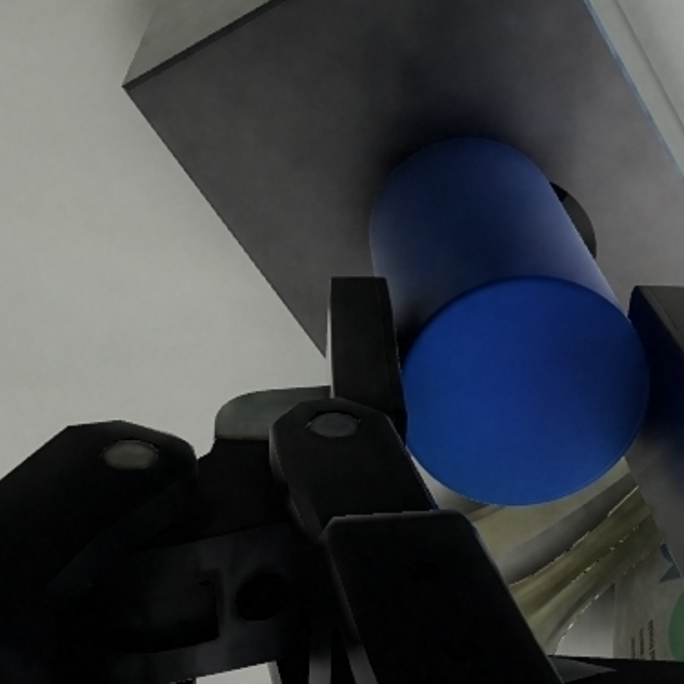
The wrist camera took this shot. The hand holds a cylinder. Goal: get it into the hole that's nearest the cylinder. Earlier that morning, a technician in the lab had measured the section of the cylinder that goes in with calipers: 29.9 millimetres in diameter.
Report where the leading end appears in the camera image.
(464, 229)
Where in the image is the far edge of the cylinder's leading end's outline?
(471, 316)
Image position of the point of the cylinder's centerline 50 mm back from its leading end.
(509, 364)
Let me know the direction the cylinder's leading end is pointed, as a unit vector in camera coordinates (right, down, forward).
[-0.02, -0.38, 0.93]
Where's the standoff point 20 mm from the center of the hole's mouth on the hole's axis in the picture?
(505, 326)
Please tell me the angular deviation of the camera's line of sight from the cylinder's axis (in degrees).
20 degrees
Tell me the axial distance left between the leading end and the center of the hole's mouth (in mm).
3.1 mm
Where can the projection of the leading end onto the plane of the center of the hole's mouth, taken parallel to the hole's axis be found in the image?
(463, 219)
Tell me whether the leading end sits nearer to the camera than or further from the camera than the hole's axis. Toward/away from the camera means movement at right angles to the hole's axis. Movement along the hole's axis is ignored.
nearer
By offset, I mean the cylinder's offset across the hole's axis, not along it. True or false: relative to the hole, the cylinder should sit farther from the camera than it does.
True
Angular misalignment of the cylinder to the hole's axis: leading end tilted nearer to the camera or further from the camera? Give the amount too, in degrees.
further, 11 degrees
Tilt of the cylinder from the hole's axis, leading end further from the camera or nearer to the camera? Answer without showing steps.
further
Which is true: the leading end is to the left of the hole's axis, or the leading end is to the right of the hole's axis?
left
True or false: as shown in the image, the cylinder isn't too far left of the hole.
False
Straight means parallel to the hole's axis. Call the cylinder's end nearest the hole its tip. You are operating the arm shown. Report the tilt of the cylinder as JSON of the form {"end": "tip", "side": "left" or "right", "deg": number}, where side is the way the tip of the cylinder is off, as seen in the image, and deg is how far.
{"end": "tip", "side": "left", "deg": 6}
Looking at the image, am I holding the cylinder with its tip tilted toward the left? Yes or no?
Yes
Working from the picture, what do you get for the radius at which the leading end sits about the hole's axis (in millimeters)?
8.9 mm
